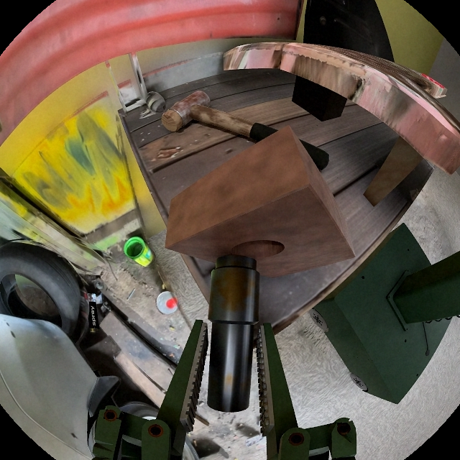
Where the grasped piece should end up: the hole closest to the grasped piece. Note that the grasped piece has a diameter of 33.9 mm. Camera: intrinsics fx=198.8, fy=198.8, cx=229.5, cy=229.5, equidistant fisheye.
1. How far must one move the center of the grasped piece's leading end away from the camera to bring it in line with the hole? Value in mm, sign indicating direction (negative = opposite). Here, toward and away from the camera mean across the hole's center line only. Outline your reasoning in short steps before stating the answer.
Leading end at (236, 259), hole at (257, 250)
Gap along the axis ≈ 2.6 mm
Pushed straight in, it lands at (236, 255)
Its miss has a component of 3.7 px away from the camera
Scale that way ≈ 0.46 px/mm
Offset = 3.7 / 0.46 = 8.0 mm
So: -8.0

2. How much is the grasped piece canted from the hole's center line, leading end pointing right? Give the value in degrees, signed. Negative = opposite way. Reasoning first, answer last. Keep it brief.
Leading end at (236, 259)
50 mm back along its center line: (232, 329)
If it were straight, that would be at (238, 329)
The difference has a component of 6.1 px left
At about 1.51 px/mm, that's 6.1 / 1.51 = 4.0 mm
Its back end leans asin(4.0 / 50) = 5° that way, so its leading end points right
So: 5

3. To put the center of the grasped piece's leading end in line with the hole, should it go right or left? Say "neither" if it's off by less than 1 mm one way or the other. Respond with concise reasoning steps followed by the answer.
Leading end at (236, 259), hole at (257, 250)
Gap along the axis ≈ 2.6 mm
Pushed straight in, it lands at (236, 255)
Its miss has a component of 21.6 px left
Scale that way ≈ 1.42 px/mm
Offset = 21.6 / 1.42 = 15.2 mm
So: Right

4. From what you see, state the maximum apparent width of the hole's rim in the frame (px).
54 px

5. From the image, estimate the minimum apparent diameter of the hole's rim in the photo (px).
18 px

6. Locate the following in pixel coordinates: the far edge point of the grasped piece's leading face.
(237, 264)
